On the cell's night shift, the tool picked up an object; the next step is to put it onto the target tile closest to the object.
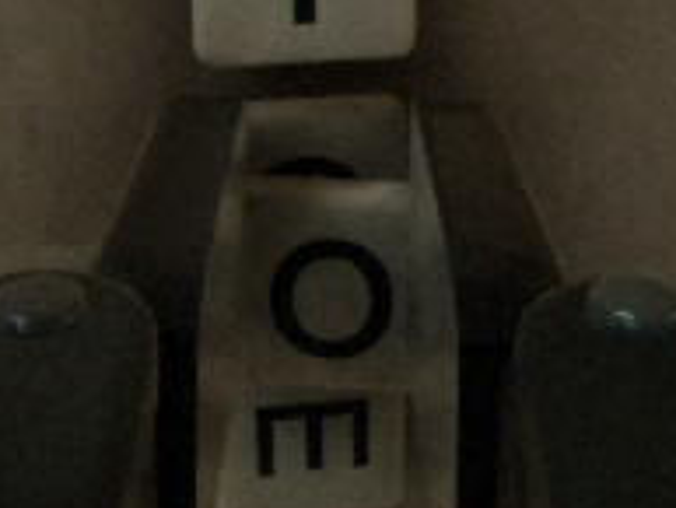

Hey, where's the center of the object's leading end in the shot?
(330, 272)
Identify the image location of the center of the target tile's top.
(307, 210)
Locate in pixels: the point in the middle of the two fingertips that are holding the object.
(330, 209)
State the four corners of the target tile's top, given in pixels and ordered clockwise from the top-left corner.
(199, 121), (409, 107), (409, 293), (208, 310)
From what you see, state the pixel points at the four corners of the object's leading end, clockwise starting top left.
(228, 171), (440, 182), (428, 370), (226, 358)
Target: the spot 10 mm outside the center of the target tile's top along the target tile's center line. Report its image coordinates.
(320, 265)
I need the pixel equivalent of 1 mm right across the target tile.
10.8
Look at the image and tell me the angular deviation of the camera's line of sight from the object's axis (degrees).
29
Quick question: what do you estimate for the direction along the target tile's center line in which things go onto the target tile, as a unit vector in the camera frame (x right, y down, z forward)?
[-0.12, -0.26, 0.96]
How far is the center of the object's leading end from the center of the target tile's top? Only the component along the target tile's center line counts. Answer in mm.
2.9 mm
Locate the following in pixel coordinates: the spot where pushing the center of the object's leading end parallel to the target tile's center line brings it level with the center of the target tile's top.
(326, 257)
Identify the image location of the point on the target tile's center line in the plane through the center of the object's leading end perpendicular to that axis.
(311, 224)
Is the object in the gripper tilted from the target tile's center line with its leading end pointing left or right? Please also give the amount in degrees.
9° right
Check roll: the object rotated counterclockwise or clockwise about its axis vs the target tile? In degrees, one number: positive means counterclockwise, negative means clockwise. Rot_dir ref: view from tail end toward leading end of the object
-3
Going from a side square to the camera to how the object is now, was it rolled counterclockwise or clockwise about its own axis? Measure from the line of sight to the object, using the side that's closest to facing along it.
counterclockwise
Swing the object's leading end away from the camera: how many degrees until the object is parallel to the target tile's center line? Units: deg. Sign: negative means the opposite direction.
-3
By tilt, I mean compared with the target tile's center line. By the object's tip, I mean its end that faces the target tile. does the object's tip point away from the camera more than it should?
yes
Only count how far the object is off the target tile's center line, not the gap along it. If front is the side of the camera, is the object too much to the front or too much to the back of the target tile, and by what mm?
Too much to the back, 5.2 mm.
